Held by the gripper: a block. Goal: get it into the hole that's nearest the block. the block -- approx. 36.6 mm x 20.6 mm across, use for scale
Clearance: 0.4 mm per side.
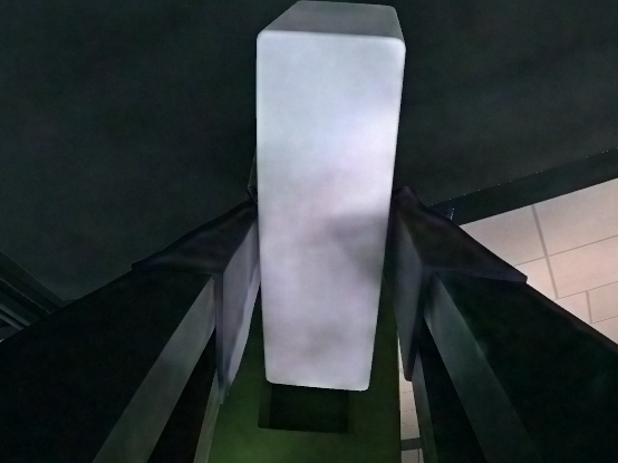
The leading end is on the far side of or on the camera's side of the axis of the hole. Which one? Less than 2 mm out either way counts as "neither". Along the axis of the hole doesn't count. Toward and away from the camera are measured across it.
Far side
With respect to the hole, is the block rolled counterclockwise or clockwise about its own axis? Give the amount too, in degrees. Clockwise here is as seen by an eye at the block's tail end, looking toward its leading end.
Clockwise, 3 deg
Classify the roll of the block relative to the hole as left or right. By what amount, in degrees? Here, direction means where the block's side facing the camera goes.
Left, 3 deg
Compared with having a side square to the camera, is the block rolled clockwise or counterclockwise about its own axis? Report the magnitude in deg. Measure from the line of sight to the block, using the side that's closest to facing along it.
Clockwise, 3 deg
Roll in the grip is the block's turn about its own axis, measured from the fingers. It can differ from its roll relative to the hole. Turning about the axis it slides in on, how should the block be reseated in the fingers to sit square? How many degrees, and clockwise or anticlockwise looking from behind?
4 degrees anticlockwise
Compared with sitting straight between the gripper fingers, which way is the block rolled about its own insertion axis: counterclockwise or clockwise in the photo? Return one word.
clockwise
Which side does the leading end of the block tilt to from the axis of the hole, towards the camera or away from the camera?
Towards
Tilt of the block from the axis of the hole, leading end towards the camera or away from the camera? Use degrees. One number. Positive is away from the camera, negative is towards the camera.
-21
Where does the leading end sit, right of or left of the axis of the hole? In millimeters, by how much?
Right, 3.1 mm
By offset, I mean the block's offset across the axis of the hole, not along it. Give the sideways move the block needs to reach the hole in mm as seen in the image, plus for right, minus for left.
-3.1 mm
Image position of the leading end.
(324, 328)
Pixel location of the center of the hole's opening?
(310, 356)
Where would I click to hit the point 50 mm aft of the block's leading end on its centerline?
(334, 116)
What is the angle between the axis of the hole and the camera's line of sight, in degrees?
23 deg
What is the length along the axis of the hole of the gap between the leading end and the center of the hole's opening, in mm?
8.4 mm
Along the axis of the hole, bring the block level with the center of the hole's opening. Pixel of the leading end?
(323, 343)
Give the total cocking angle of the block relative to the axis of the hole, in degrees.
21 deg
